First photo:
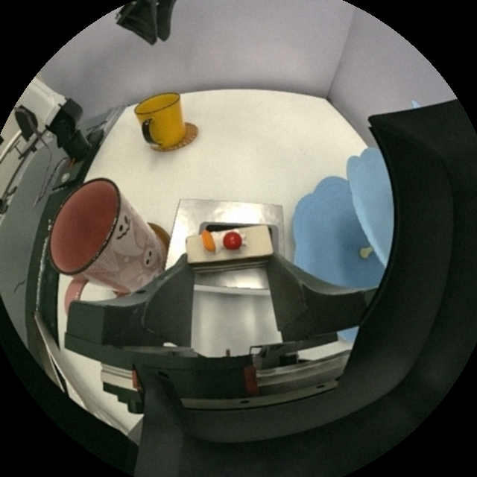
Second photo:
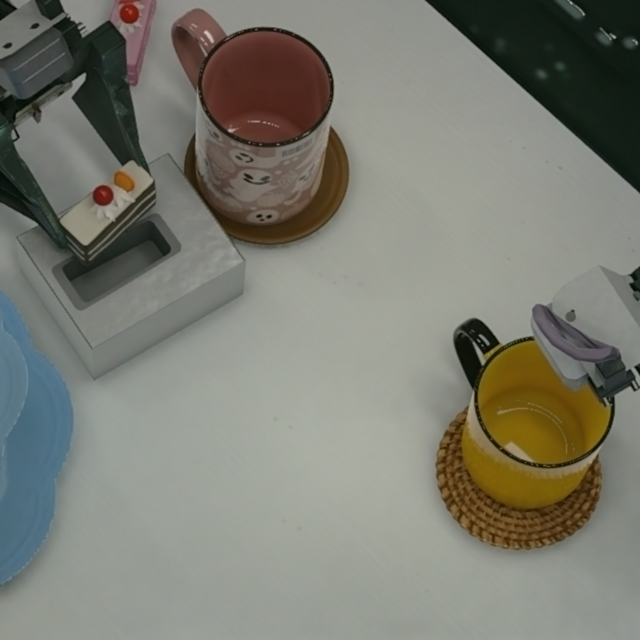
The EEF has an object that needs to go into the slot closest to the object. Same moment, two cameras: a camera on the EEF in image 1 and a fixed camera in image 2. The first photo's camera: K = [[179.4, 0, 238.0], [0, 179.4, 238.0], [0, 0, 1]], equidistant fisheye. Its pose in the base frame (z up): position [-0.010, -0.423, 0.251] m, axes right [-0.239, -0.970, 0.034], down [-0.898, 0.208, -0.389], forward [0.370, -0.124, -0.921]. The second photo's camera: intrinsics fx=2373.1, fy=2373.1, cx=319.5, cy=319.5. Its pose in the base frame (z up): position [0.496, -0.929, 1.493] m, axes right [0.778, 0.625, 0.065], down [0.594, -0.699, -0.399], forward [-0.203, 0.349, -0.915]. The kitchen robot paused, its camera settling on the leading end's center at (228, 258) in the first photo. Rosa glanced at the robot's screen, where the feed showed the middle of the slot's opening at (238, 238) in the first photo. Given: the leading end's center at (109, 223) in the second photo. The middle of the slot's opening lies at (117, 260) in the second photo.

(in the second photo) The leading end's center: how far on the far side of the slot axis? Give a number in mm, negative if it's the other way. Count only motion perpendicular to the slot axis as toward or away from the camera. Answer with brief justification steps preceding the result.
The second photo: leading end at (109, 223), slot at (117, 260)
The first photo: leading end at (228, 258), slot at (238, 238)
Let g be the gap along the axis, d the offset away from the second photo's camera, and s the offset to the right in the second photo
s ≈ -4.5 mm
In the second photo it looks 24.2 mm out along the axis: 0.42 g + 0.91 d = 24.2
In the first photo it looks -18.8 mm out along the axis: 0.39 g - 0.81 d + 0.44 s = -18.8
Solving: g = 6.2 mm, d = 23.7 mm
So: 23.7
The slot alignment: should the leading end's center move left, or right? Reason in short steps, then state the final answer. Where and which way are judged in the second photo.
Leading end at (109, 223), slot at (117, 260)
Gap along the axis ≈ 6.1 mm
Pushed straight in, it lands at (109, 227)
Its miss has a component of 6.9 px left
Scale that way ≈ 1.54 px/mm
Offset = 6.9 / 1.54 = 4.5 mm
So: right
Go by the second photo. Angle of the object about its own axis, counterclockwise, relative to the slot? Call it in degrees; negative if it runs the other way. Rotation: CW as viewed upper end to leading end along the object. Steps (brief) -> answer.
Across its leading end, its midline runs from (73, 254) to (144, 192)
Matched to the slot, that would run from (66, 247) to (151, 199)
So it's rolled about 12° counterclockwise
So: 12
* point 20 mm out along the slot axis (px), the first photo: (239, 230)
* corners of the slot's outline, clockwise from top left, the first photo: (206, 222), (272, 227), (272, 255), (202, 250)
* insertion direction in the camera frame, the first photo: [-0.03, 0.39, 0.92]
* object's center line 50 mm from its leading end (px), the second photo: (107, 190)
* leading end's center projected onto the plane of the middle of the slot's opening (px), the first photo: (228, 260)
